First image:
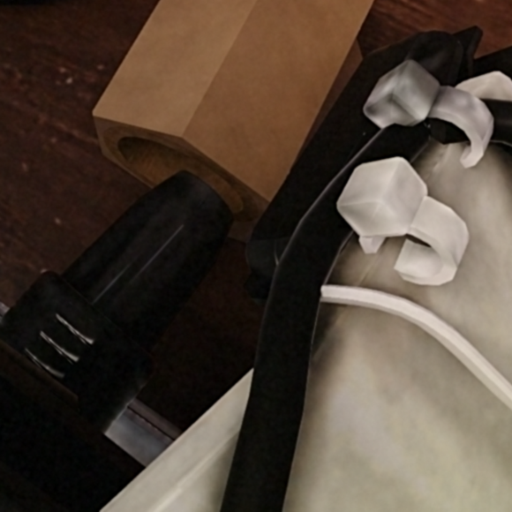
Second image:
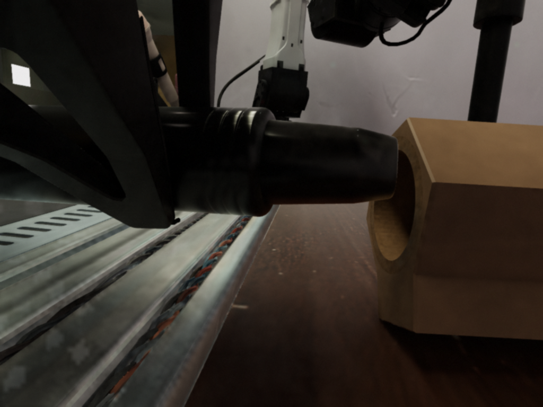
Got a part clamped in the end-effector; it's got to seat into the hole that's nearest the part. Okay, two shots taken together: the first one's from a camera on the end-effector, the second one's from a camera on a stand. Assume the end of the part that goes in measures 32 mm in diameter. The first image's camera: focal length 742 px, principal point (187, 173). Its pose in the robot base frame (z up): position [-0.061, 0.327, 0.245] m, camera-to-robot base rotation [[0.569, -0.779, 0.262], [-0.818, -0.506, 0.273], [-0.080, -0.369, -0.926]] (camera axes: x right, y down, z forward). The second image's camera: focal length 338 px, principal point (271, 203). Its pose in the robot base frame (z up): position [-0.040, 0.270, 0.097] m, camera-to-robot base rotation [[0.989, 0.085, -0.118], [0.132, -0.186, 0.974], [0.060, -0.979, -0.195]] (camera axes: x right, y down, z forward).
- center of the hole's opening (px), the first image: (179, 176)
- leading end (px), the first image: (209, 193)
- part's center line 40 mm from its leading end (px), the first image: (88, 334)
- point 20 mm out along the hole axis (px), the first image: (140, 248)
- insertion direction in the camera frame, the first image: [0.46, -0.84, 0.30]
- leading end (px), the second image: (394, 168)
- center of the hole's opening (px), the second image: (391, 205)
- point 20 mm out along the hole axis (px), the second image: (327, 201)
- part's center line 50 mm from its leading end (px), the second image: (222, 161)
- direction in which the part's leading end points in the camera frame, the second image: [0.97, 0.06, -0.22]
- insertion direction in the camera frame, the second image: [1.00, 0.06, 0.01]
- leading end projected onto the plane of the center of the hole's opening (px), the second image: (411, 169)
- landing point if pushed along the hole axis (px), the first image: (218, 176)

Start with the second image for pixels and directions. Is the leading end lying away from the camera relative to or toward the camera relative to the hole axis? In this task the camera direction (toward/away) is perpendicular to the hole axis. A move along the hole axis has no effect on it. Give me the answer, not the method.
toward

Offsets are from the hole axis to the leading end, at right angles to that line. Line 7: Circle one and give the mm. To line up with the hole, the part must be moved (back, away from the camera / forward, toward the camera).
Back, away from the camera, 12.5 mm

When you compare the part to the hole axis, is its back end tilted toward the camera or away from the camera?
away

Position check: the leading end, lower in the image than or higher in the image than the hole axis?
higher

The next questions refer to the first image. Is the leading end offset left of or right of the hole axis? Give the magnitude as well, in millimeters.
right, 7.9 mm

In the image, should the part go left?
Yes

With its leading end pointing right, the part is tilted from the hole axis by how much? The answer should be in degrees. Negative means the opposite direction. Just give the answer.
12

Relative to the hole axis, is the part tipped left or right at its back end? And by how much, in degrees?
left, 12°
